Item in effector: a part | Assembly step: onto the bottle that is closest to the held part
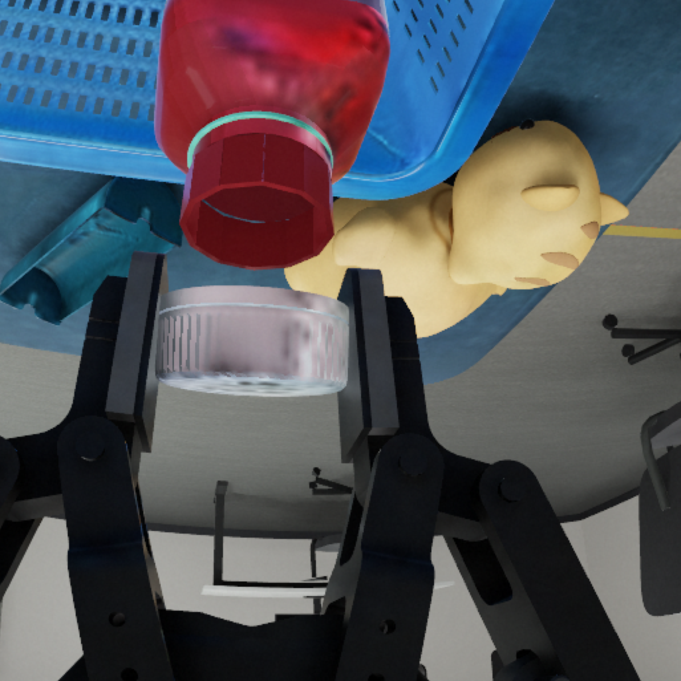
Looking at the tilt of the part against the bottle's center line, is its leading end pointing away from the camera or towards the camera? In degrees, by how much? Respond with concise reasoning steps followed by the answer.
If it were straight, the part would be seen about 62° from end-on
It's seen about 78° from end-on
Its tail end leans 78 - 62 = 16° away from the camera, so its leading end points towards the camera
Answer: 16 deg towards
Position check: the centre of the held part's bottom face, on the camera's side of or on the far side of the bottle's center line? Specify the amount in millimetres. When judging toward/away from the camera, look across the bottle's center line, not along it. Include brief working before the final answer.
Leading end at [253, 309], bottle at [257, 229]
Gap along the axis ≈ 17.7 mm
Pushed straight on, it lands at [256, 240]
Its miss has a component of 10.2 px away from the camera
Scale that way ≈ 2.53 px/mm
Offset = 10.2 / 2.53 = 4.0 mm
Answer: 4.0 mm to the far side
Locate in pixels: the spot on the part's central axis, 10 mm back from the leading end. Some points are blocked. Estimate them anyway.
[251, 356]
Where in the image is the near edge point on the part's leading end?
[254, 286]
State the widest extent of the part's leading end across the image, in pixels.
191
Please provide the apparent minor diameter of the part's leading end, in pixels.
41
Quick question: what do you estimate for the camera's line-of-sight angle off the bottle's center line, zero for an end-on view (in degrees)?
55
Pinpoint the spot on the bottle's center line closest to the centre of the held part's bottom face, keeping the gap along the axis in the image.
[254, 300]
